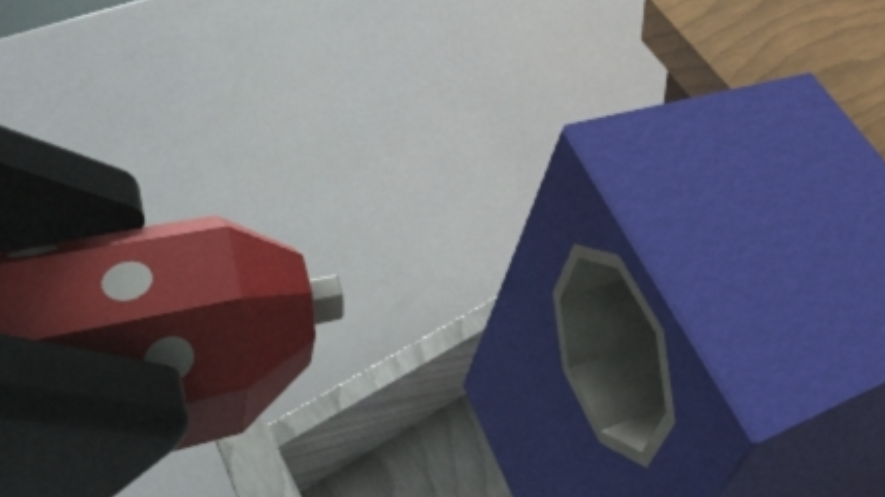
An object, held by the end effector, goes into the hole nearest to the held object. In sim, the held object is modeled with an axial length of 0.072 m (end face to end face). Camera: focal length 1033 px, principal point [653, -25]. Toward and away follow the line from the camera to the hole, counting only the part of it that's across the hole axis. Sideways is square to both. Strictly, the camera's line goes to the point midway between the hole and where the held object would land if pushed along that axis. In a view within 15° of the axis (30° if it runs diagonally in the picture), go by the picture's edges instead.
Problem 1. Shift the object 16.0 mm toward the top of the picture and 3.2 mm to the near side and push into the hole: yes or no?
No. That move goes the wrong way. Swing the object's rear end 4° toward the bottom of the picture and 4° to the near side, pivoting on its leading end. Move the object 16.0 mm toward the bottom of the picture and 3.2 mm to the near side. Then push it straight in.
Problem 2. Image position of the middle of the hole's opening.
[609, 351]
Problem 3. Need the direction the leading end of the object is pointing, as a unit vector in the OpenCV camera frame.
[0.86, -0.06, 0.51]
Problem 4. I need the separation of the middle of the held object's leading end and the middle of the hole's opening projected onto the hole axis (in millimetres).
30.4
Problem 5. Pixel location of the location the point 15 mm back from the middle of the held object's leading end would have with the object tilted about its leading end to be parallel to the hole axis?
[201, 335]
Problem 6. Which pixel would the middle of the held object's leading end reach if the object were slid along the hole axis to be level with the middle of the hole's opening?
[563, 233]
